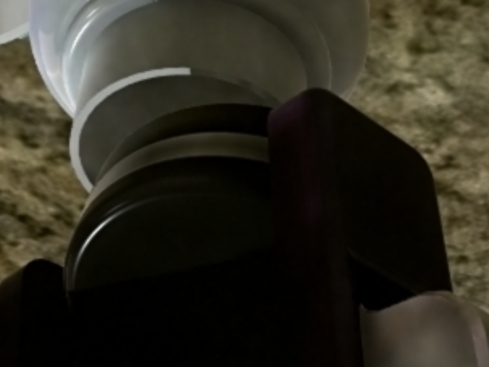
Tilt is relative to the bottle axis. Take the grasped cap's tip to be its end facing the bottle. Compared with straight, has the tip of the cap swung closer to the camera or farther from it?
farther

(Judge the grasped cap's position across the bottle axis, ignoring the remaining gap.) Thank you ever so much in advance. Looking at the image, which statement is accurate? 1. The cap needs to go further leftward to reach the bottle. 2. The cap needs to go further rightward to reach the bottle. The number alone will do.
1

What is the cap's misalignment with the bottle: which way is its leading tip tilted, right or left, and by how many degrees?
Right, 8 degrees

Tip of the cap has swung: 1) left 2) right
2

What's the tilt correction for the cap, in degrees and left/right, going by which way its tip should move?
8° left

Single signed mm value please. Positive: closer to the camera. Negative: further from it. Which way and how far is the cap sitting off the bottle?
3.0
